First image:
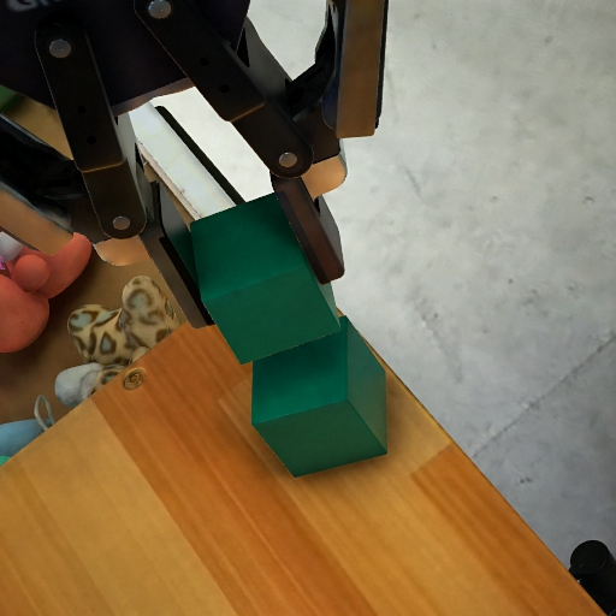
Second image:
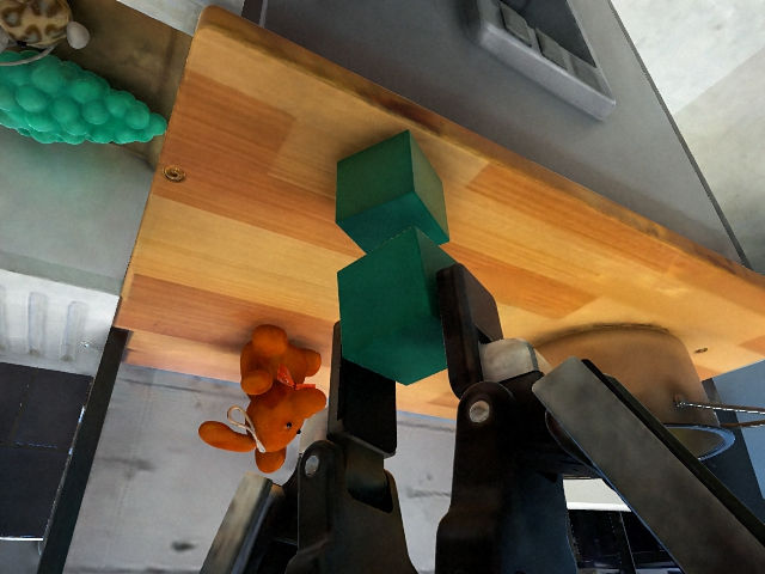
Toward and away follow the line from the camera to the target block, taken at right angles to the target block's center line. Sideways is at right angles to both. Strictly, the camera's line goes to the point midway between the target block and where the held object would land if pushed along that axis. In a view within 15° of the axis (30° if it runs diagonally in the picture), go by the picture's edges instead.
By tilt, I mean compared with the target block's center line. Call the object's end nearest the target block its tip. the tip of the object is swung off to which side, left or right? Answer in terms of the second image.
left
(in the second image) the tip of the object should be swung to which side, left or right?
right
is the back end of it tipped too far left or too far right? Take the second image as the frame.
right
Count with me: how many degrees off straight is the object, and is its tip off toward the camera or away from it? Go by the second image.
3 degrees, away from the camera.
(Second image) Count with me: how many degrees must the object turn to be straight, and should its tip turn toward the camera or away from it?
3 degrees, toward the camera.
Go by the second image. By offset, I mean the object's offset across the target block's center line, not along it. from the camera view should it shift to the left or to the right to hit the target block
to the left
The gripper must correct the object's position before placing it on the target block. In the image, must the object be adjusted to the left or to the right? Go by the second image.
To the left
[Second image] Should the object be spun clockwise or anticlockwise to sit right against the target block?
clockwise
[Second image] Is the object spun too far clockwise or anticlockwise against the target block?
anticlockwise
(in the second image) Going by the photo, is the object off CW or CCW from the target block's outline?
It's off 9° CCW.
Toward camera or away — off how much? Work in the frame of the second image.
6.5 mm toward the camera.
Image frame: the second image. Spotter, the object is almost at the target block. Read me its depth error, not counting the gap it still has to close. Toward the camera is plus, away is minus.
+6.5 mm
